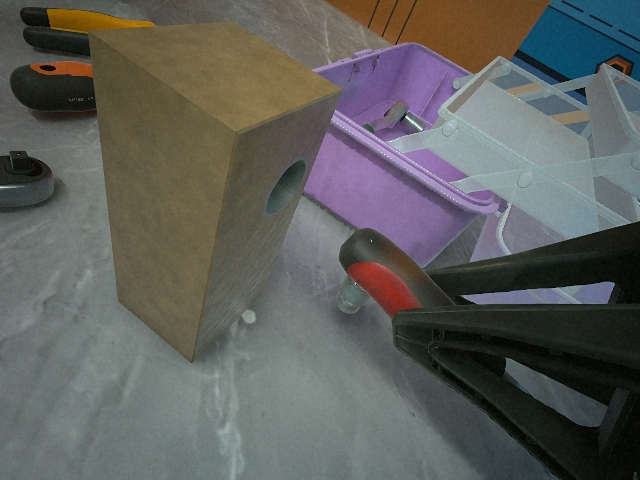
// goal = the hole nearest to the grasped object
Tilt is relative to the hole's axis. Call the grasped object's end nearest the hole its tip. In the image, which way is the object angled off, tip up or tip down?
Tip up

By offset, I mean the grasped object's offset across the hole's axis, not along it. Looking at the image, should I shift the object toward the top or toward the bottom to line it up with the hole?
Shift it toward the top of the image.

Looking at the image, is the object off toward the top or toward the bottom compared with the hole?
It's off toward the bottom of the image.

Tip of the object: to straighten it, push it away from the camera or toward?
Away

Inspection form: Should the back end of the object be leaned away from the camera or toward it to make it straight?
The back end should be leaned 7° toward the camera.

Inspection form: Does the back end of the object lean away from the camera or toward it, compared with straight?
The back end leans 7° away from the camera.
